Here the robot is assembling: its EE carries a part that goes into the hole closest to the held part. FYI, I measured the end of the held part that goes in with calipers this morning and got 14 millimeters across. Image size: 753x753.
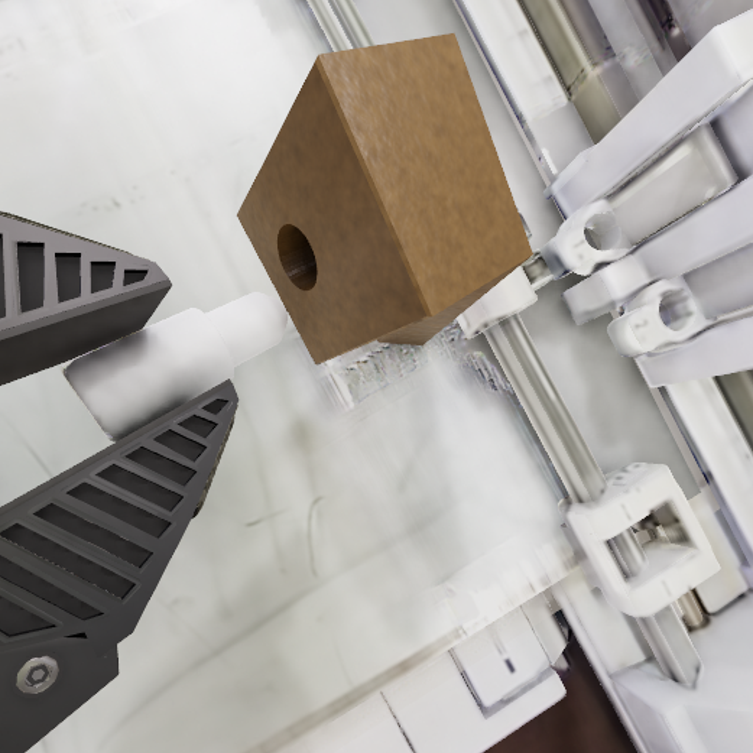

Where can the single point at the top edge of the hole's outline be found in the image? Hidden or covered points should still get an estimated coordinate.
[283, 225]

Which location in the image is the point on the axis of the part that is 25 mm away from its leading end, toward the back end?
[198, 351]

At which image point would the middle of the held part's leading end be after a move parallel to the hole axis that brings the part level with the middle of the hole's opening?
[305, 299]

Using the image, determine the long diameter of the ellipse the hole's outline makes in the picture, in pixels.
70

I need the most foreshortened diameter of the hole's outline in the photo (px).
34

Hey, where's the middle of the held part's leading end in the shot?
[281, 311]

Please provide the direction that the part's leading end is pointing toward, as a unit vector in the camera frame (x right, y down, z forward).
[0.73, -0.53, 0.43]

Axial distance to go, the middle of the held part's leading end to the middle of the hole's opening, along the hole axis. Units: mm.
8.2 mm

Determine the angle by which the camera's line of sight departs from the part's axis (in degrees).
61

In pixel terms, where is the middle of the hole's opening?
[296, 259]

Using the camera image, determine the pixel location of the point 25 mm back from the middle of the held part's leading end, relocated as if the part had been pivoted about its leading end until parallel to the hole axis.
[197, 351]

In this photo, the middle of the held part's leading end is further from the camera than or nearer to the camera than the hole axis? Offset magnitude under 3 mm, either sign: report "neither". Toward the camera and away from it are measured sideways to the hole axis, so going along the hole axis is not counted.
further

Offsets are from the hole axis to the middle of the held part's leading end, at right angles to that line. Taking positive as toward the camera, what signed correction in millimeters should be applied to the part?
+3.9 mm

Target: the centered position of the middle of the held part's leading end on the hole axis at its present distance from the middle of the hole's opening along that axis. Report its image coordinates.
[270, 270]
